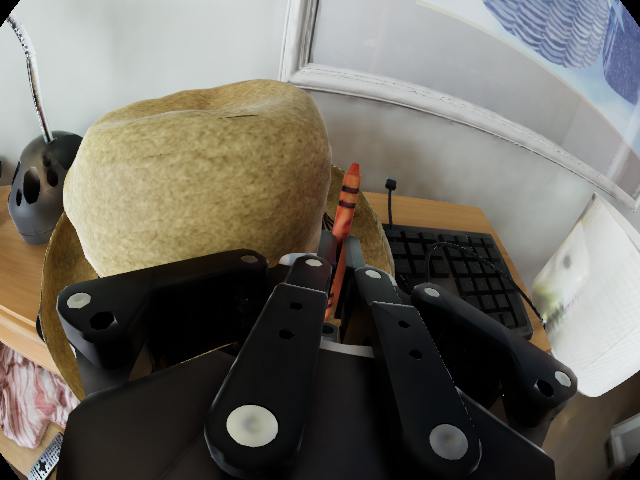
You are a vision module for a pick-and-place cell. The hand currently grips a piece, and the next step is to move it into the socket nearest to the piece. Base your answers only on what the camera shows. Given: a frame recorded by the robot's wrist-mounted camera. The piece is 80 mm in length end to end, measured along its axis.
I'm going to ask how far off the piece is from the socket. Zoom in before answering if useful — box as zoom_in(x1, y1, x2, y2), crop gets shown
zoom_in(270, 290, 370, 390)
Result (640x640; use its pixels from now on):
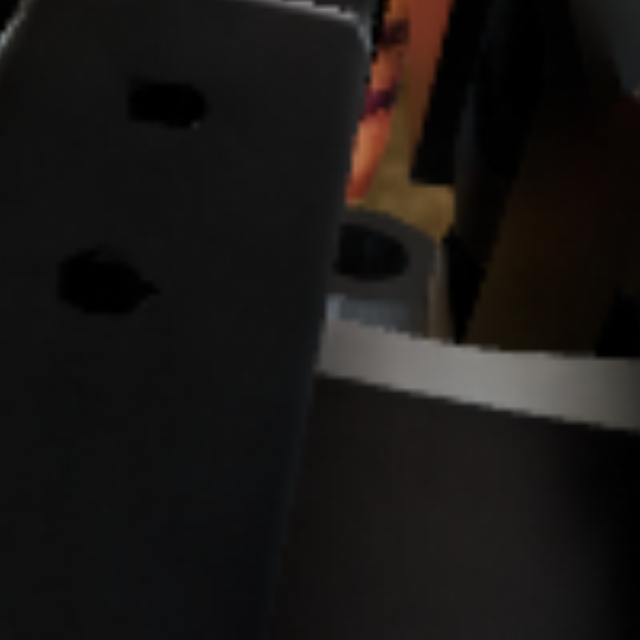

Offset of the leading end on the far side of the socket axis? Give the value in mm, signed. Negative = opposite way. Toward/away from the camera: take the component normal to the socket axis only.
-3.6

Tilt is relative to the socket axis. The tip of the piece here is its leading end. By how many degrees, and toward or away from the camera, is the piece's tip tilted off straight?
8 degrees, away from the camera.

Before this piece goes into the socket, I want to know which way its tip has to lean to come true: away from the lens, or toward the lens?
Toward the lens

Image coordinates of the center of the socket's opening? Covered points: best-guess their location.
(359, 251)

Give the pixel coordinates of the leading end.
(328, 179)

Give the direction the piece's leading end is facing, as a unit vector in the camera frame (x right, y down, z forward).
[-0.18, 0.92, 0.34]

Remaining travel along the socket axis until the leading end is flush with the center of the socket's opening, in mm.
8.2 mm

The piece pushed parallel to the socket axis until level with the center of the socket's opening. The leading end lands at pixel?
(310, 262)
